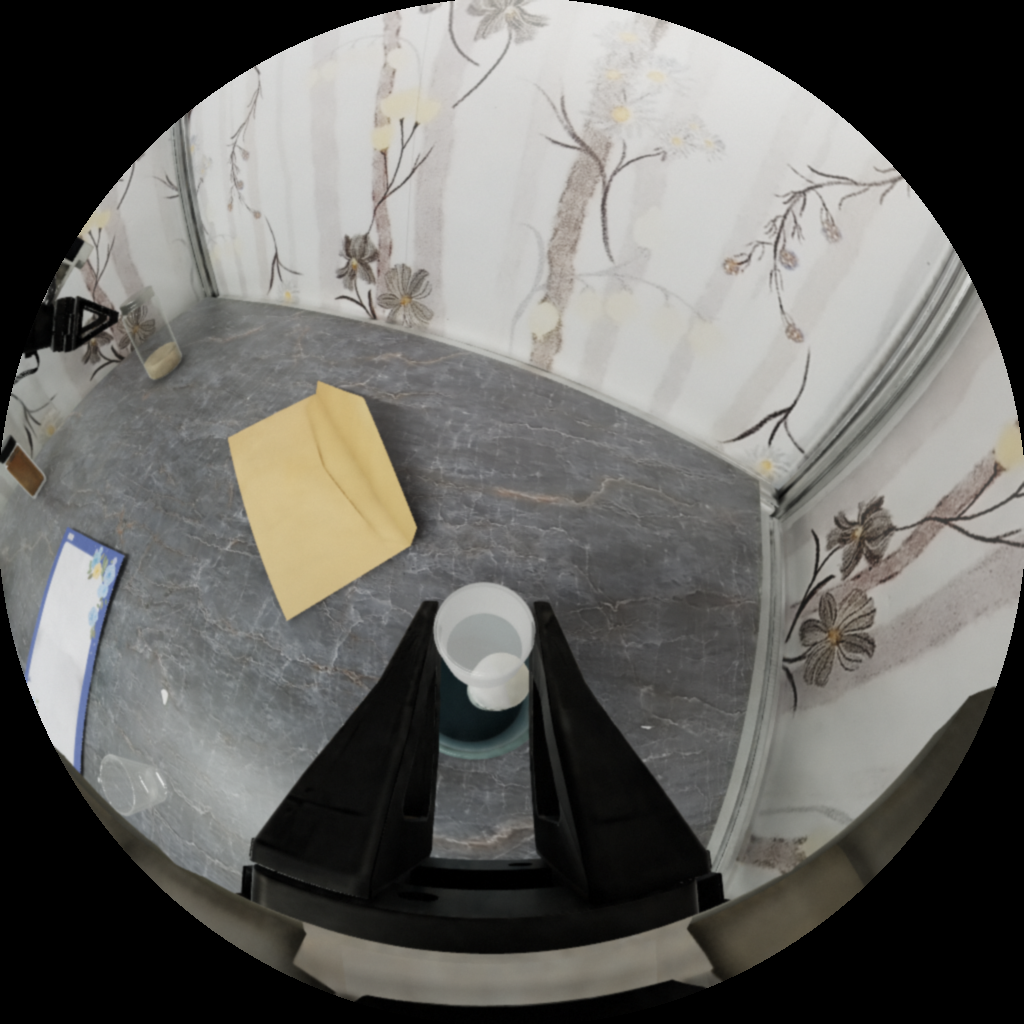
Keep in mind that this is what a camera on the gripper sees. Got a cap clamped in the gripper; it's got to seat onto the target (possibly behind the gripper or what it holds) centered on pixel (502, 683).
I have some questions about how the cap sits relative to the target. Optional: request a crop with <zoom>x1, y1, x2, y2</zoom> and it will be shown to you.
<zoom>410, 590, 550, 730</zoom>
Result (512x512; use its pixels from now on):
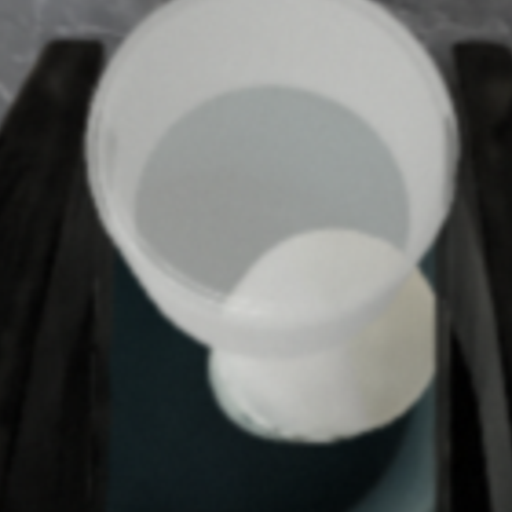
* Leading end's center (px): [272, 215]
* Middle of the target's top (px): [339, 341]
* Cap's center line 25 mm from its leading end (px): [272, 149]
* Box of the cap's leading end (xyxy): [125, 77, 419, 359]

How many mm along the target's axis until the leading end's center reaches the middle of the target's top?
Can't tell exactly from nearly end-on: probably 23 to 38 mm. A side view would settle it.
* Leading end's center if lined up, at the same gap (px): [375, 315]
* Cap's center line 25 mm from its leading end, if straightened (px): [296, 152]
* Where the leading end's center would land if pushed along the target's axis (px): [255, 259]

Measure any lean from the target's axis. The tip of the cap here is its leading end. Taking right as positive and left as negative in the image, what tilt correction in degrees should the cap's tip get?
-4°

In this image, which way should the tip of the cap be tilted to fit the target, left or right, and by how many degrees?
Left, 4 degrees

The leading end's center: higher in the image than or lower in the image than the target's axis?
Higher
